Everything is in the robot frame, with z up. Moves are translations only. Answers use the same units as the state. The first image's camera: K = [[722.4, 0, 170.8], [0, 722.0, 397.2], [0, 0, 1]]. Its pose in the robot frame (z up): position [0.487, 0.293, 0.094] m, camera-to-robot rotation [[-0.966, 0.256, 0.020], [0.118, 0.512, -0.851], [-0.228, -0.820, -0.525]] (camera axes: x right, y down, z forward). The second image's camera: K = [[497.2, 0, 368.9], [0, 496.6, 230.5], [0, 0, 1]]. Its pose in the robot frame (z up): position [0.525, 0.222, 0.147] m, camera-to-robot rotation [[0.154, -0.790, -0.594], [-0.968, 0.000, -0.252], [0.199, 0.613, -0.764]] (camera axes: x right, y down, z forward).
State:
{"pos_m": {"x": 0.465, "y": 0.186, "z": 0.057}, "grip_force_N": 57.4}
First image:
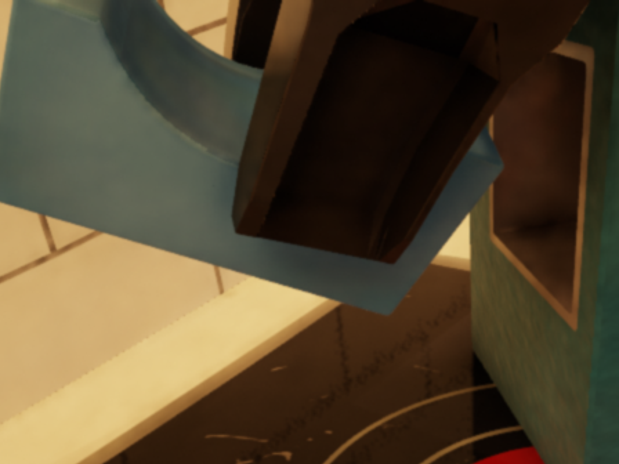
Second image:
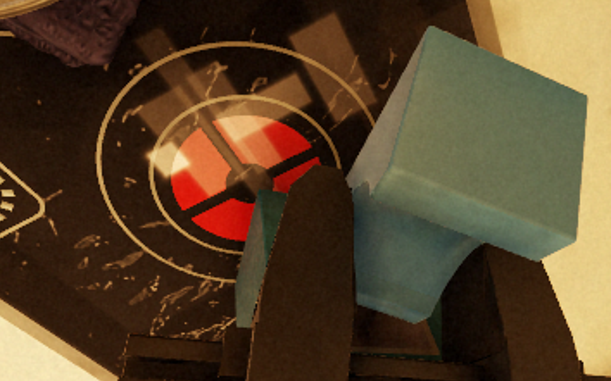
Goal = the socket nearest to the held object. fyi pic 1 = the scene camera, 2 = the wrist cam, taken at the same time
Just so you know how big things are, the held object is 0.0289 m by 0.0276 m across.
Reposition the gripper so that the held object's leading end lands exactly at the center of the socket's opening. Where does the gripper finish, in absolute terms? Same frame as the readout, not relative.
{"x": 0.450, "y": 0.188, "z": 0.057}

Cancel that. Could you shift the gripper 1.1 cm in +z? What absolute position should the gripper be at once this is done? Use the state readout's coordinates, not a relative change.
{"x": 0.465, "y": 0.186, "z": 0.068}
